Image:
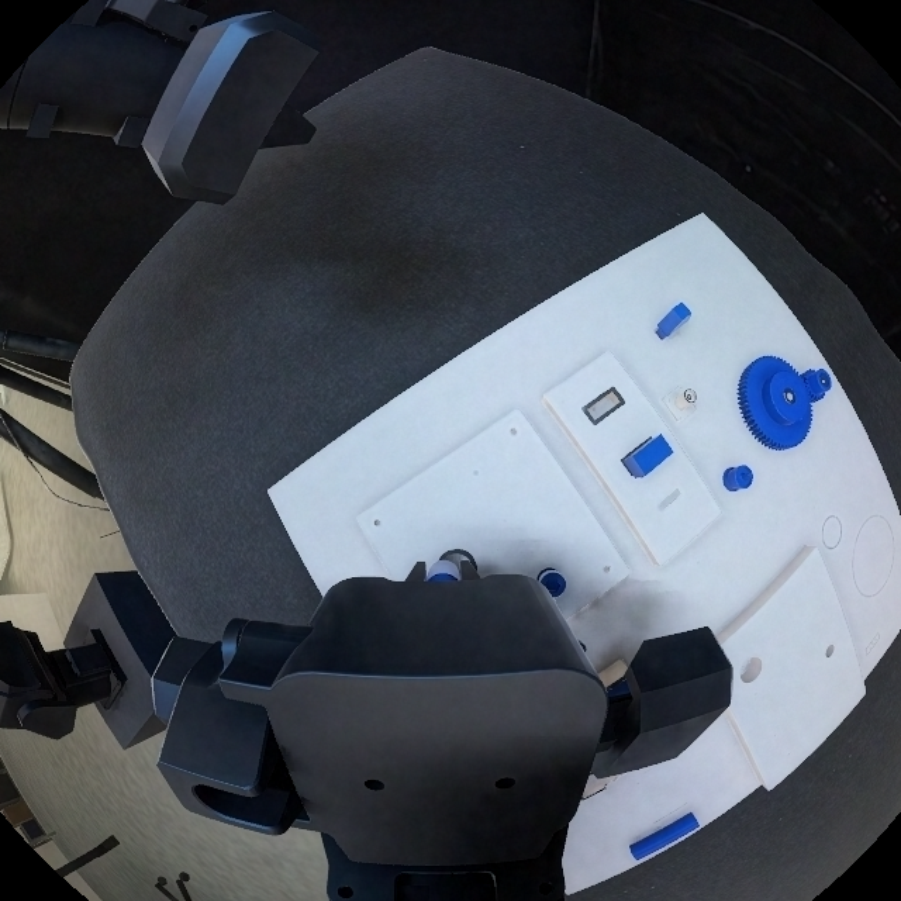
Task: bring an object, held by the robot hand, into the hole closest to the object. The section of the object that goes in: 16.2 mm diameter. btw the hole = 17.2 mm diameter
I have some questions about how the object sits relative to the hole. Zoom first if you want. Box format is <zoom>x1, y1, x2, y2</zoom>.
<zoom>380, 490, 530, 640</zoom>
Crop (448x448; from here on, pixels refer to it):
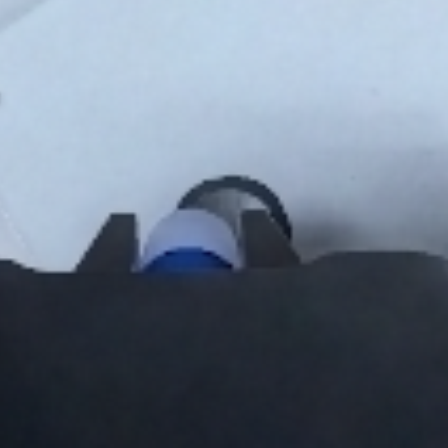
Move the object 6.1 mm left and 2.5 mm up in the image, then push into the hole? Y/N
No. That move goes the wrong way. Tilt the object's tail end 8.3° left, pivoting on its leading end. Move the object 6.1 mm right and 2.5 mm up in the image. Then slide it straight in.
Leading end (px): [191, 253]
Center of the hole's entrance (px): [229, 236]
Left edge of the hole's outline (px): [181, 235]
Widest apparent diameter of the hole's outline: 96 px
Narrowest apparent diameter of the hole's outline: 93 px
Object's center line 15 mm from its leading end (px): [190, 266]
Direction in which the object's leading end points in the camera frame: [-0.01, 0.17, 0.99]
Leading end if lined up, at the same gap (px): [226, 239]
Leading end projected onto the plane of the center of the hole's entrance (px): [195, 249]
